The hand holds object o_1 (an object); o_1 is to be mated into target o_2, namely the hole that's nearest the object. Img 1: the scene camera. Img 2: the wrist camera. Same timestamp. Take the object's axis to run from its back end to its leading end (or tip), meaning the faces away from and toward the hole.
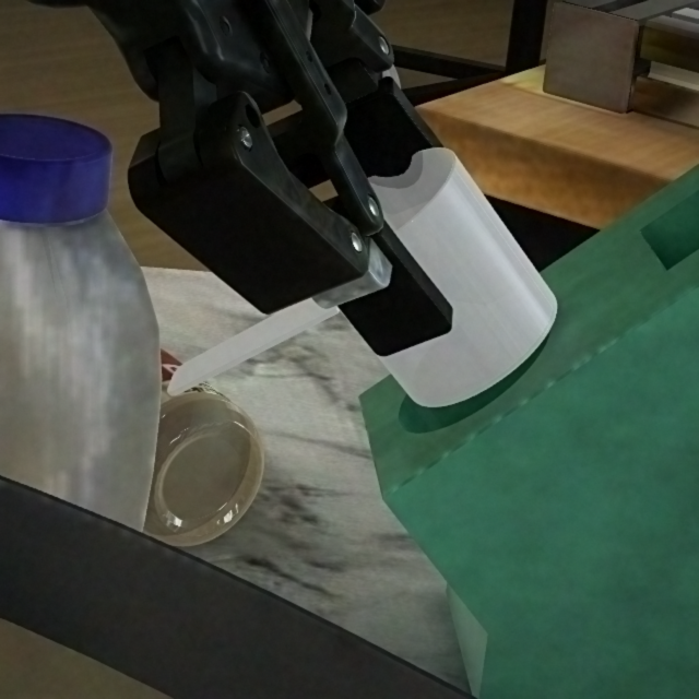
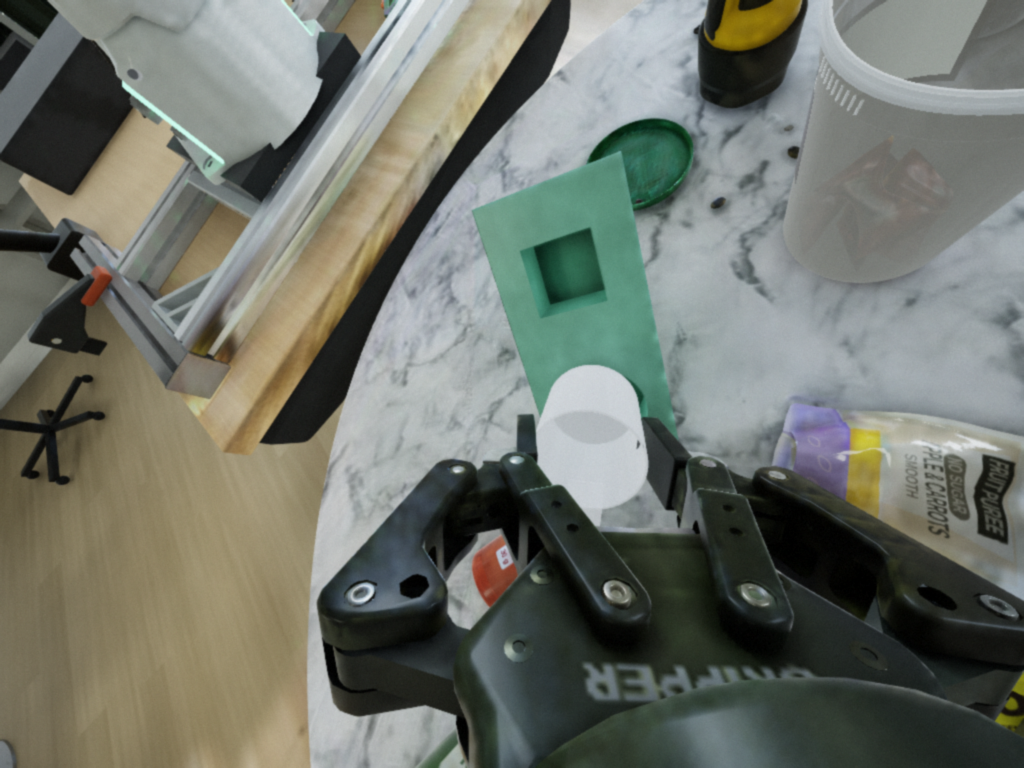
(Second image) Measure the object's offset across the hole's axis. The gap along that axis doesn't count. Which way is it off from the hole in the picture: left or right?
Left
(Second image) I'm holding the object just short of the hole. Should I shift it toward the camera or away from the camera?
I should shift it away from the camera.
